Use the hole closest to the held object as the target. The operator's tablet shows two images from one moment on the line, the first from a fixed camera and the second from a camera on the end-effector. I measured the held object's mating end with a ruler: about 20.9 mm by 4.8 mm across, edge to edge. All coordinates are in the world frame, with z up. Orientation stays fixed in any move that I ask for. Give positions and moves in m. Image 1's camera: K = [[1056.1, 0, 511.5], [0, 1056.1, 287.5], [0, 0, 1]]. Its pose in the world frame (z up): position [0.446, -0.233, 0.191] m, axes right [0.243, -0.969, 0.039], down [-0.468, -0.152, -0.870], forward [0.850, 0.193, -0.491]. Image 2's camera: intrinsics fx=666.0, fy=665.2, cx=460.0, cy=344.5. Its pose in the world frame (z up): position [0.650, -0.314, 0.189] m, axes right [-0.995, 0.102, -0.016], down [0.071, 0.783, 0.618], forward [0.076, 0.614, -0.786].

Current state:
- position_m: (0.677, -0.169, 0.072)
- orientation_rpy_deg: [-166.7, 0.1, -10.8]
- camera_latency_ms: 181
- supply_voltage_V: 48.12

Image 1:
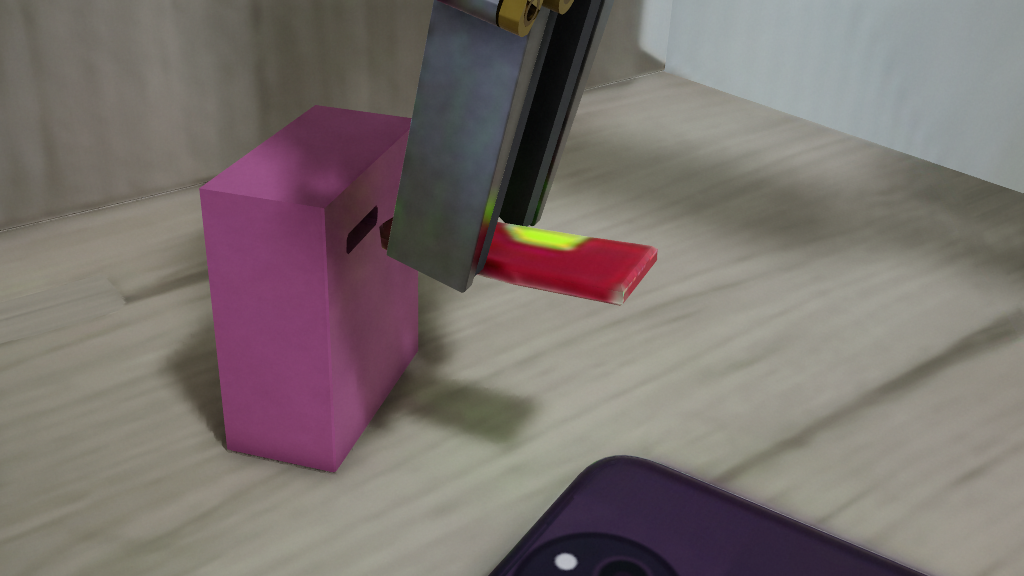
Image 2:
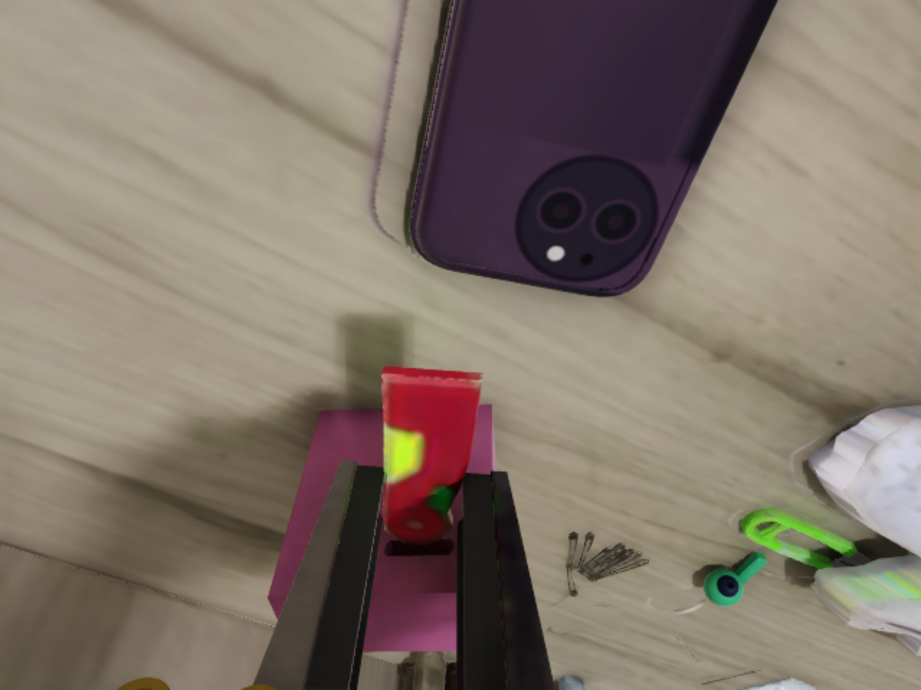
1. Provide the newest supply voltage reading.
48.12 V
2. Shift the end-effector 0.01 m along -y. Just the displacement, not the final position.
(0.000, -0.010, 0.000)
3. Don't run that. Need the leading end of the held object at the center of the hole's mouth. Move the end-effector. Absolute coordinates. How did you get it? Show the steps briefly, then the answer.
Now at (0.677, -0.169, 0.072)
Move by (0.000, 0.006, -0.002)
x: 0.677 + 0.000 = 0.677
y: -0.169 + 0.006 = -0.163
z: 0.072 - 0.002 = 0.070
=> (0.677, -0.163, 0.070)
